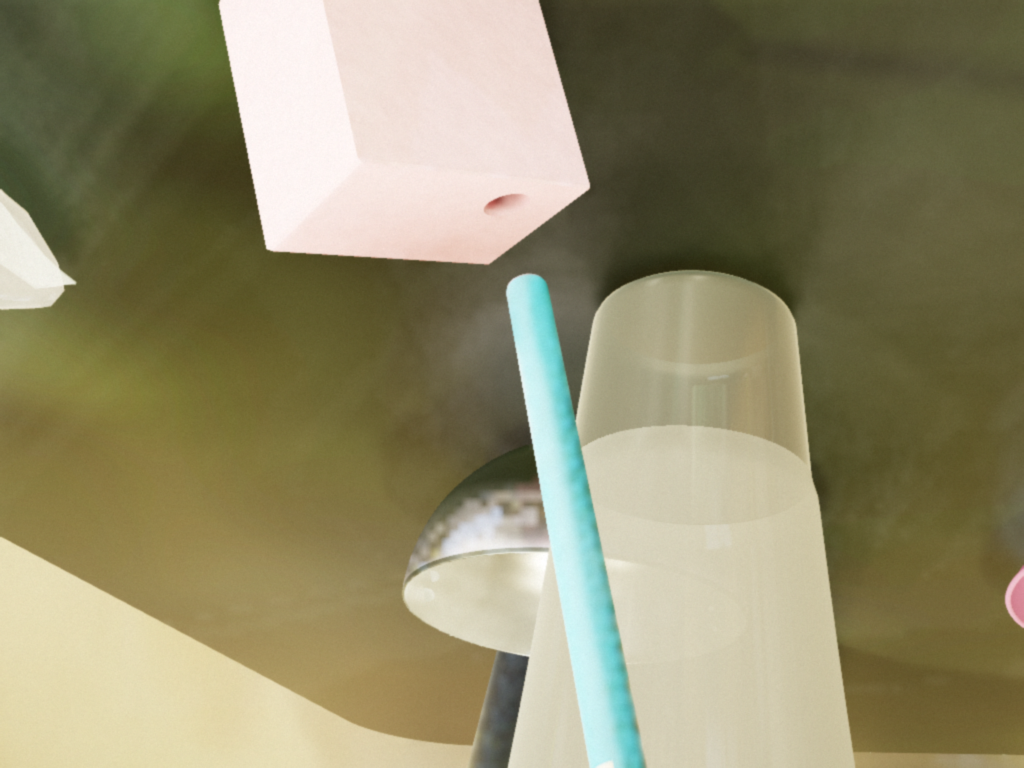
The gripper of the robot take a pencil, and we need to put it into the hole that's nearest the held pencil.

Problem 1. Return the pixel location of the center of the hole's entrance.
(507, 205)

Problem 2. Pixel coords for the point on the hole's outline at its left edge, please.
(483, 211)

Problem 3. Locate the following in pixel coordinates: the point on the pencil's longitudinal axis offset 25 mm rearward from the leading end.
(547, 395)

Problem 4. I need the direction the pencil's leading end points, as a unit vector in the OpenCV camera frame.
[-0.13, -0.76, 0.64]

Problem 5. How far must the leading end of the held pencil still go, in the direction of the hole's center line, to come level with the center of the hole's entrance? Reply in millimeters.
17 mm

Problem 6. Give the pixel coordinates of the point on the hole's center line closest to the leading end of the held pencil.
(529, 291)

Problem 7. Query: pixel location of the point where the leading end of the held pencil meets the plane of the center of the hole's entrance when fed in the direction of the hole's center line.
(503, 198)

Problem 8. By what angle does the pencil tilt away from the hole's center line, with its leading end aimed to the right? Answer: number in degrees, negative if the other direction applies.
2.5

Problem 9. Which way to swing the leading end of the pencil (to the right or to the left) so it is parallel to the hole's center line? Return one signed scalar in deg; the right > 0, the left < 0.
-2.5

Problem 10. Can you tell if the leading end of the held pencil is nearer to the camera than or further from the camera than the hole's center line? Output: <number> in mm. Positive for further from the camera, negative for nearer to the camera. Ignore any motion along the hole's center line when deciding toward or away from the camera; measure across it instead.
-3

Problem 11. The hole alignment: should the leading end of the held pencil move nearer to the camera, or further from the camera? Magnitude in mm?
3 mm further

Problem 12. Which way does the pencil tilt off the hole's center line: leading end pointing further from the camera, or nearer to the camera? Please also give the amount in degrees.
24.2° further

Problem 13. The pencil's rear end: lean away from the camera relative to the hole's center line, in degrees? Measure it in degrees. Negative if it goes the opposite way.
-24.2

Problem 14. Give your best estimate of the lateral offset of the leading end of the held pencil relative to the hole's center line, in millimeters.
3
